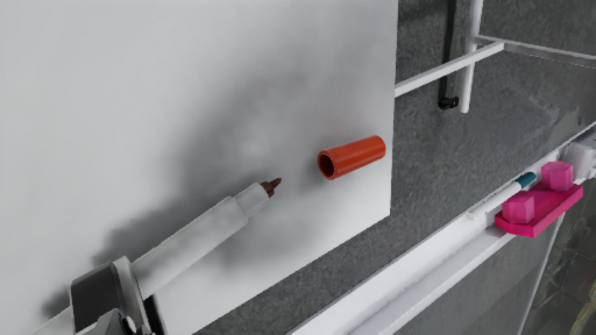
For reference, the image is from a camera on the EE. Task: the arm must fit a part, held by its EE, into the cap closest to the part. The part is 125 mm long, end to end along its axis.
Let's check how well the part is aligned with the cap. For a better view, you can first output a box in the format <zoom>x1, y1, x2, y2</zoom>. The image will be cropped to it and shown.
<zoom>220, 110, 360, 250</zoom>
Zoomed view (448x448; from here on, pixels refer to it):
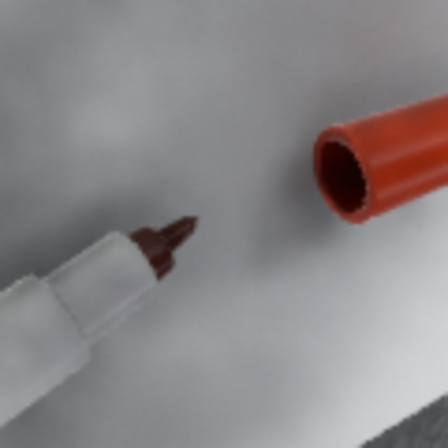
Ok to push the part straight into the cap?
No. Swing the part's back end 15 degrees toward the top of the picture and 5 degrees toward the viewer, pivoting on its leading end. Shift the part 0.002 m toward the bottom of the picture. Then push it straight in.
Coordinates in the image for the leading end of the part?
[198, 217]
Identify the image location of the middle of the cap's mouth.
[341, 177]
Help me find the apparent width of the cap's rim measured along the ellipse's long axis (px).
74
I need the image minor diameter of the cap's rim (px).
40
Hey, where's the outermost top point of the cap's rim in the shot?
[328, 141]
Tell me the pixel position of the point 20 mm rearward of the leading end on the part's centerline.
[93, 293]
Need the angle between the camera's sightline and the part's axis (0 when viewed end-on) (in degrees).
69
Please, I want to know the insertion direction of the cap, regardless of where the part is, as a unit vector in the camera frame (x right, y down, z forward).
[0.83, -0.29, 0.48]
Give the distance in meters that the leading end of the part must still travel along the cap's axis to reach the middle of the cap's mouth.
0.027 m
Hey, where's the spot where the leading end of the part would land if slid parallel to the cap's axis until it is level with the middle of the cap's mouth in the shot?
[339, 166]
